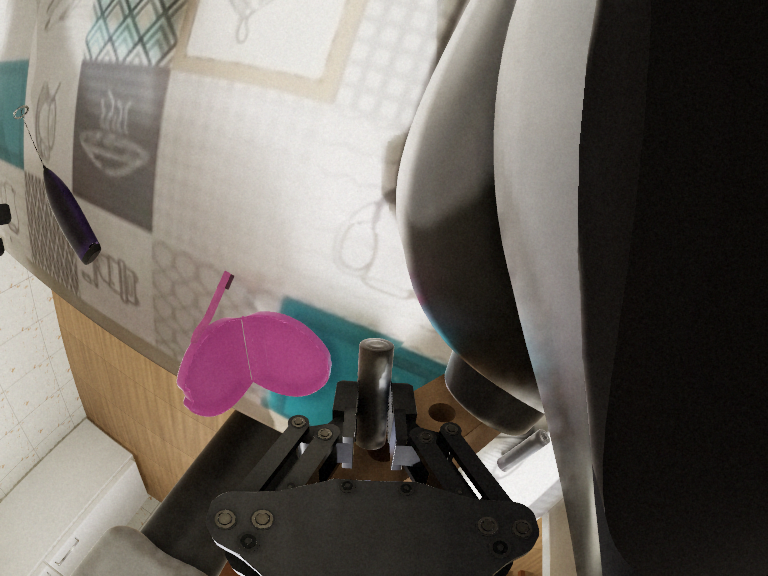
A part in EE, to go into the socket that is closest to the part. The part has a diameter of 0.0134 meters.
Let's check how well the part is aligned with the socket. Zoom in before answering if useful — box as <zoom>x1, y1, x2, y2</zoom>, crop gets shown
<zoom>310, 330, 460, 480</zoom>
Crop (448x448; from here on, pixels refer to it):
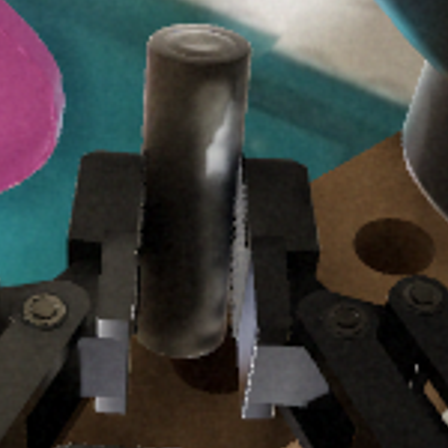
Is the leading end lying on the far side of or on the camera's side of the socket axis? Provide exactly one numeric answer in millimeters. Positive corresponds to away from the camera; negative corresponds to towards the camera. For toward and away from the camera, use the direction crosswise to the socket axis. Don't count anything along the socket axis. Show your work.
Leading end at x=178, y=338, socket at x=218, y=357
Gap along the axis ≈ 6.6 mm
Pushed straight in, it lands at x=177, y=365
Its miss has a component of 11.3 px towards the camera
Scale that way ≈ 4.93 px/mm
Offset = 11.3 / 4.93 = 2.3 mm
Answer: -2.3
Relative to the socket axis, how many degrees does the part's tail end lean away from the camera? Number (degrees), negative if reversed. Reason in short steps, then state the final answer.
Leading end at x=178, y=338
30 mm back along its center line: x=191, y=163
If it were straight, that would be at x=186, y=189
The difference has a component of 28.9 px away from the camera
At about 4.89 px/mm, that's 28.9 / 4.89 = 5.9 mm
Its tail end leans asin(5.9 / 30) = 11° that way, so its leading end points towards the camera
Answer: 11
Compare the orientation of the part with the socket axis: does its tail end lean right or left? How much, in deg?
1° right
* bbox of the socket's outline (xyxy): [171, 322, 265, 393]
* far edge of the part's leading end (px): x=181, y=312
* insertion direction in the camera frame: [-0.06, 0.90, 0.43]
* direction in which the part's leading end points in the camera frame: [-0.07, 0.97, 0.24]
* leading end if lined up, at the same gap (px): x=220, y=329
